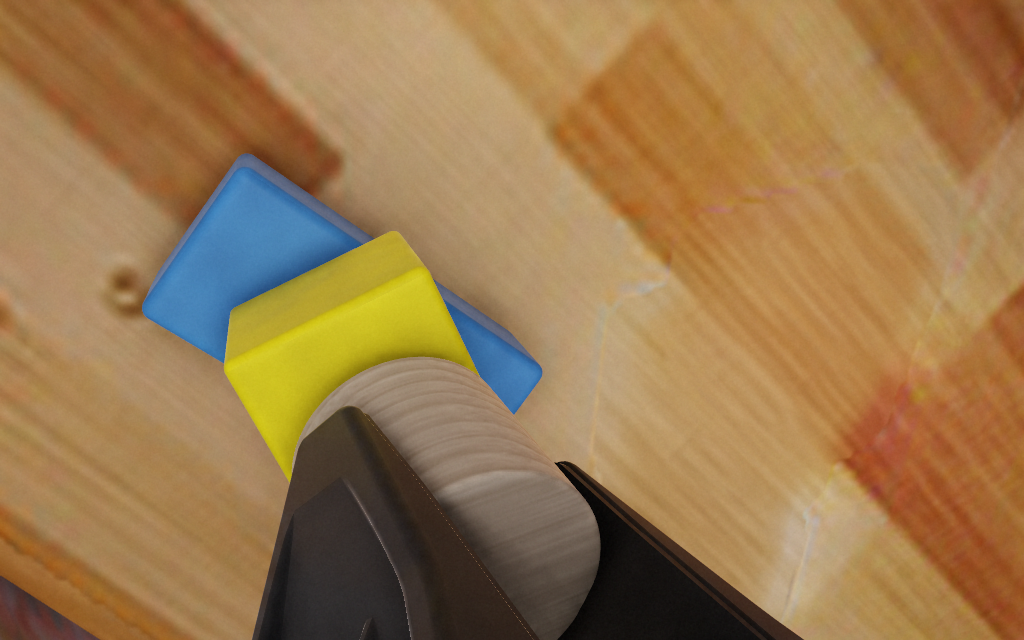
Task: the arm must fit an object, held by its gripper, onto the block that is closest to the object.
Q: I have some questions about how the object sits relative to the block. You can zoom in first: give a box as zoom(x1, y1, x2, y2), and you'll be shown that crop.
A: zoom(160, 70, 730, 640)
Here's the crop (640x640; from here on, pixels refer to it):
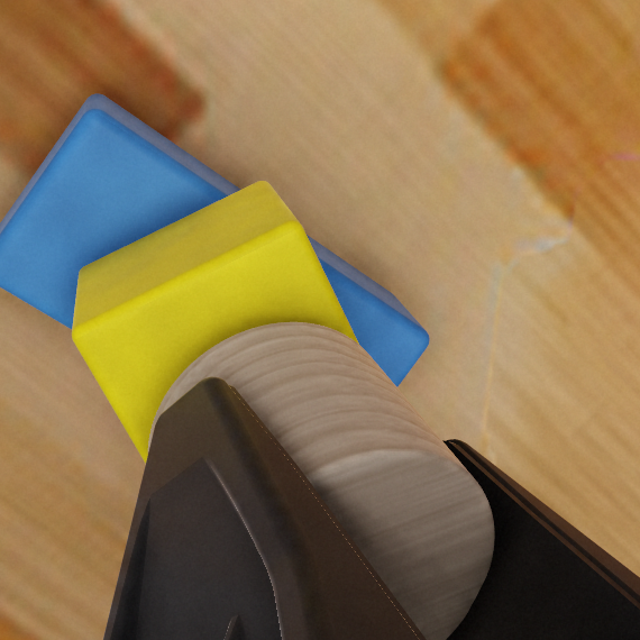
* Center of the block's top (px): (244, 387)
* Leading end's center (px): (272, 433)
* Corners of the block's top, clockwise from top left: (65, 333), (299, 218), (404, 436), (192, 547)
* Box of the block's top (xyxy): [65, 218, 404, 547]
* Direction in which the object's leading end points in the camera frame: [-0.41, -0.40, 0.82]
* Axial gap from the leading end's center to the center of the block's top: 5.3 mm
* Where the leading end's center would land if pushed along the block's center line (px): (266, 417)
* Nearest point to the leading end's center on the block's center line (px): (249, 403)
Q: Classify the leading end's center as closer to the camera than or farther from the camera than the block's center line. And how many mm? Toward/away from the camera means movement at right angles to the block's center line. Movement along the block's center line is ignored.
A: 4.8 mm farther
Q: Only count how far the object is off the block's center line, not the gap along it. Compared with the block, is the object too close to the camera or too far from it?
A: Too far
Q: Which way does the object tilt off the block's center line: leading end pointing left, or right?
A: Left
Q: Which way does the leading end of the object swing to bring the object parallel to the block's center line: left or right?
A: Right
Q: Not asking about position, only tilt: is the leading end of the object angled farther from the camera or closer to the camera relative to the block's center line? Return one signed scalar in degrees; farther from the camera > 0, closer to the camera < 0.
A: -12
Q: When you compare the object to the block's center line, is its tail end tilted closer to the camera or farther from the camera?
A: Farther
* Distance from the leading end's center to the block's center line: 5.0 mm
